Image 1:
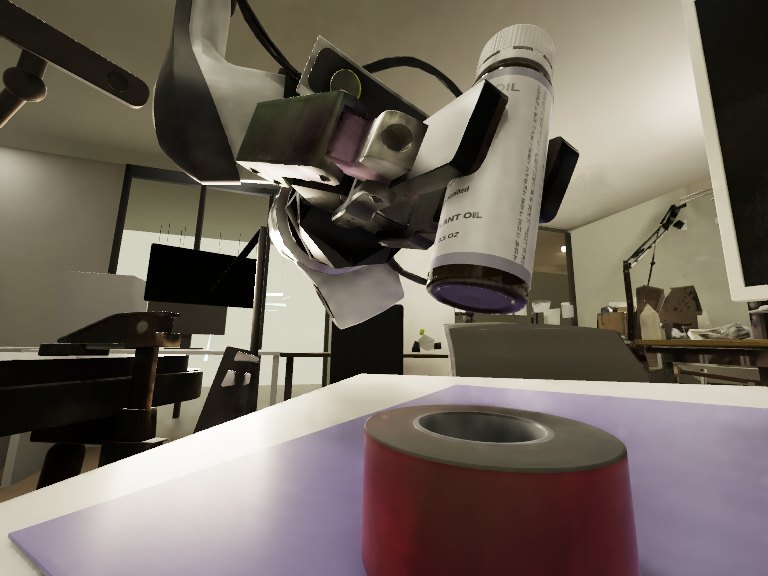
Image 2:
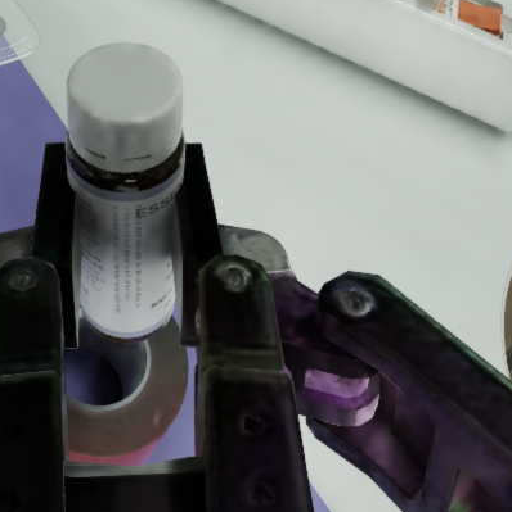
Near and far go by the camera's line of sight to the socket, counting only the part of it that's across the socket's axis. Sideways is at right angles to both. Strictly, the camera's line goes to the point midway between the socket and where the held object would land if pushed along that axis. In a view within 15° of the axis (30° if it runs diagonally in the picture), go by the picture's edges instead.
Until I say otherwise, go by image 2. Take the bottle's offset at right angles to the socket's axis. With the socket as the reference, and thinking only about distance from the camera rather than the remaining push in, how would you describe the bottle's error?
Further from the camera than the target

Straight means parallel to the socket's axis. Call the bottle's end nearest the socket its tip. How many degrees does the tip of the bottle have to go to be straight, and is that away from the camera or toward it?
6°, toward the camera

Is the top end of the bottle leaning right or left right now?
Left
